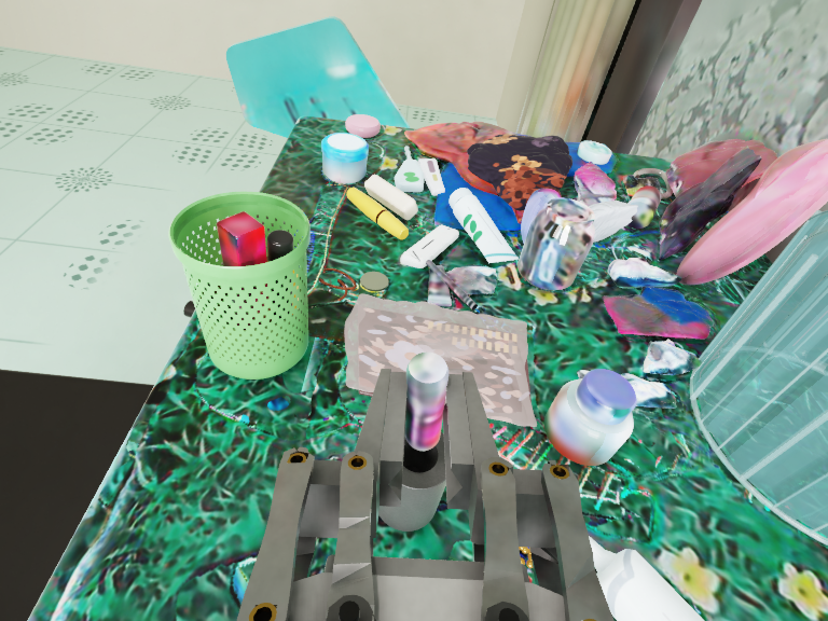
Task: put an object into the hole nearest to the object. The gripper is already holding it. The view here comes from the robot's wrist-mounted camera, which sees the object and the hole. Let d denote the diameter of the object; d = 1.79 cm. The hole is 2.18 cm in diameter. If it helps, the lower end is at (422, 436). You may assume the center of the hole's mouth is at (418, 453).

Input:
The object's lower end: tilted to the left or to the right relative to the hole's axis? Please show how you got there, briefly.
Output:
Lower end at (422, 436)
50 mm back along its center line: (426, 379)
If it were straight, that would be at (438, 376)
The difference has a component of 10.3 px to the left
At about 2.31 px/mm, that's 10.3 / 2.31 = 4.5 mm
Its back end leans asin(4.5 / 50) = 5° that way, so its lower end points to the right
Answer: right

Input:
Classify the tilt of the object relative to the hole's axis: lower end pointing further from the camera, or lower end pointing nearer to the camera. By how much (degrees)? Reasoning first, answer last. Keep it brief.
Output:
If it were straight, the object would be seen about 32° from end-on
It's seen about 28° from end-on
Its back end leans 32 - 28 = 4° nearer to the camera, so its lower end points further from the camera
Answer: further, 4°

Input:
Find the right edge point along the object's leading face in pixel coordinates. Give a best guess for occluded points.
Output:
(438, 440)

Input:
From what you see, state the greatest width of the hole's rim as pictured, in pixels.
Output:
41 px

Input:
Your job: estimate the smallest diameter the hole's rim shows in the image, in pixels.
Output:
36 px

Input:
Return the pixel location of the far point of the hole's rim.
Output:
(422, 436)

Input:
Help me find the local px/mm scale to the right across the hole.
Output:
1.9

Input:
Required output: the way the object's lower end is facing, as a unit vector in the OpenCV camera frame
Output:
[-0.03, 0.69, 0.72]

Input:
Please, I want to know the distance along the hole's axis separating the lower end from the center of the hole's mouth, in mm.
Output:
18.3 mm

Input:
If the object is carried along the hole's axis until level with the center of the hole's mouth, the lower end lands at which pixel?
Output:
(417, 454)
